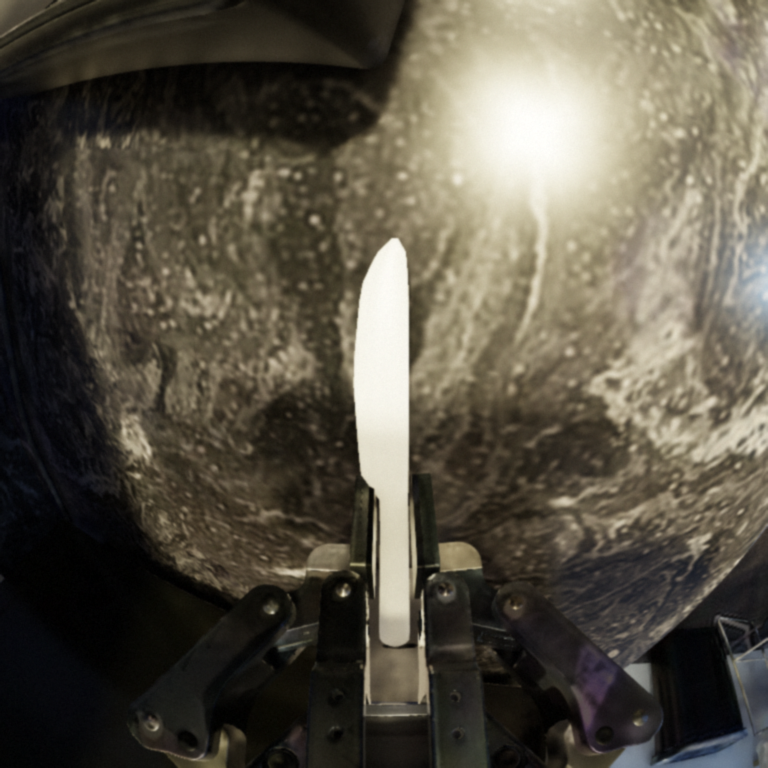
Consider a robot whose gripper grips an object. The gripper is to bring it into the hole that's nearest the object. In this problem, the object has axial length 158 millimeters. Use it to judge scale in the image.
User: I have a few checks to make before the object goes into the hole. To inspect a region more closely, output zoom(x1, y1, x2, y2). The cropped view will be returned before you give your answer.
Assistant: zoom(350, 570, 450, 670)
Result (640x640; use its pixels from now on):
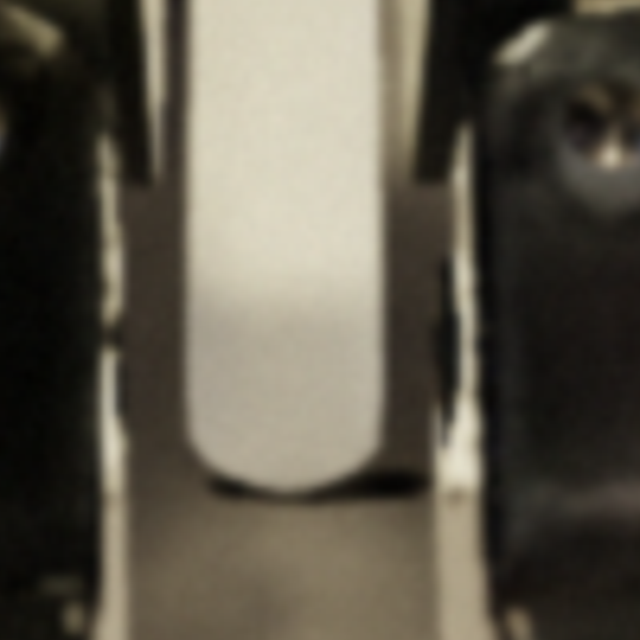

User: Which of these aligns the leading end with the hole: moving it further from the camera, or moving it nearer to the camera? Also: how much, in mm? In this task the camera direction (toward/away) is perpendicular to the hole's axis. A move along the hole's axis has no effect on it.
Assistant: 0.5 mm nearer

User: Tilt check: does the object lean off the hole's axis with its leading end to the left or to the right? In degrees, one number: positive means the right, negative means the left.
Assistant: -4.8

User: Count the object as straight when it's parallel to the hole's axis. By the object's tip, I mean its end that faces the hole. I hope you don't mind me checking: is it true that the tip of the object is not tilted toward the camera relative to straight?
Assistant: No
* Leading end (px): (286, 482)
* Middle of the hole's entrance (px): (319, 488)
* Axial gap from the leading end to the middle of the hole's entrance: 0.8 mm
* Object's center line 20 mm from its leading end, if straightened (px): (260, 353)
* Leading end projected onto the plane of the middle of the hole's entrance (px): (287, 487)
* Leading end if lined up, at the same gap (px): (318, 483)
